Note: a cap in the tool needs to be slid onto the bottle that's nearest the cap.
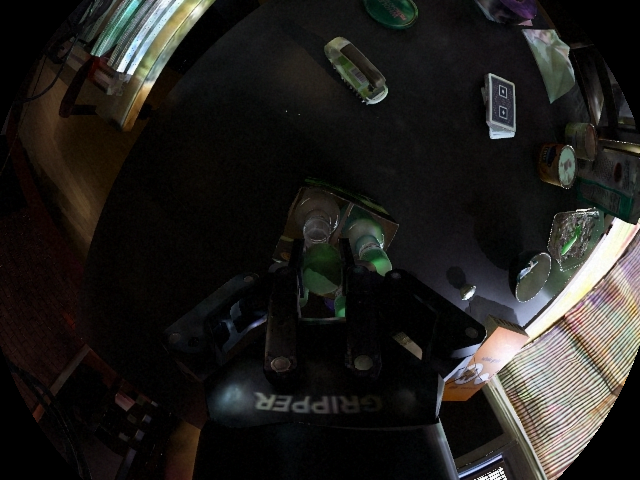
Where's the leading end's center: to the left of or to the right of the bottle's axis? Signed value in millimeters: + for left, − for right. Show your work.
Leading end at (322, 258), bottle at (316, 239)
Gap along the axis ≈ 29.4 mm
Pushed straight on, it lands at (321, 242)
Its miss has a component of 5.5 px right
Scale that way ≈ 1.26 px/mm
Offset = 5.5 / 1.26 = 4.4 mm
Answer: -4.4
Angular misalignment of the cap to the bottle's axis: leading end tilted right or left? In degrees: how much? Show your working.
Leading end at (322, 258)
20 mm back along its center line: (322, 275)
If it were straight, that would be at (322, 273)
The difference has a component of 0.0 px left
At about 1.66 px/mm, that's 0.0 / 1.66 = 0.0 mm
Its back end leans asin(0.0 / 20) = 0° that way
Answer: 0°
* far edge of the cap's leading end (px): (321, 274)
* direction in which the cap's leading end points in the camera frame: [0.00, -0.44, 0.90]
